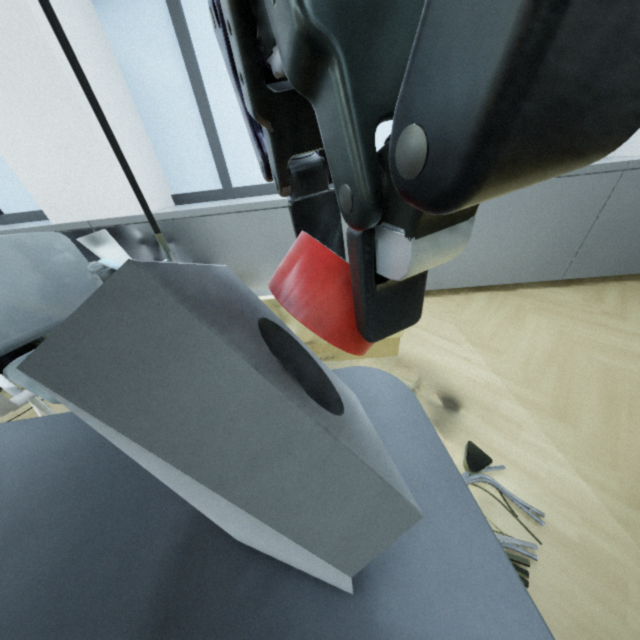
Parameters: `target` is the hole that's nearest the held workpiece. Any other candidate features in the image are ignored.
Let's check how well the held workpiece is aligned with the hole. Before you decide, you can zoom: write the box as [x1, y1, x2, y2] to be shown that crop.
[170, 210, 420, 460]
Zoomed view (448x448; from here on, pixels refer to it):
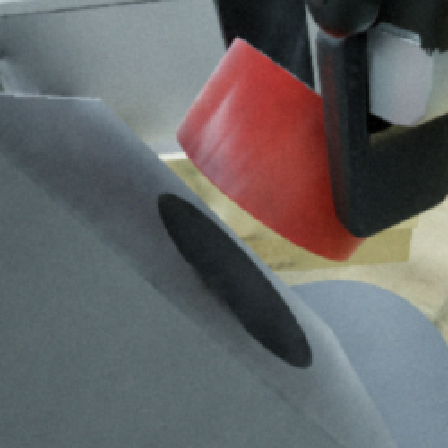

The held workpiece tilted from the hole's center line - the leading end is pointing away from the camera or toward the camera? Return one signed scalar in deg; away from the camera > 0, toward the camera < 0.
+11.8

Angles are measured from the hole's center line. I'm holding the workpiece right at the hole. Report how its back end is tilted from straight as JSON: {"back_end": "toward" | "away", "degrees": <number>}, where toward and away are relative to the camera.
{"back_end": "toward", "degrees": 11.8}

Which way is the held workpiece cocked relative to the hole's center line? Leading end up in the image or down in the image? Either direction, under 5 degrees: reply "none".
Down

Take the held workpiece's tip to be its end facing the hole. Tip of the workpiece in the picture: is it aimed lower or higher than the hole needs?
lower

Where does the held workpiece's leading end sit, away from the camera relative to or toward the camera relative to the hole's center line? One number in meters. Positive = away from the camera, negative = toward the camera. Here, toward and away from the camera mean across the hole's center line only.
+0.002

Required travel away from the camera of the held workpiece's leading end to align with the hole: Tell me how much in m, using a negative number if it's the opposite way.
-0.002
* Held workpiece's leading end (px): (266, 189)
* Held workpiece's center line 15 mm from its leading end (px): (303, 140)
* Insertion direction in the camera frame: [-0.74, 0.67, 0.04]
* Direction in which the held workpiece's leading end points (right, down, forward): [-0.59, 0.78, 0.23]
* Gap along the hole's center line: 0.019 m
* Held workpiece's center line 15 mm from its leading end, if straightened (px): (311, 148)
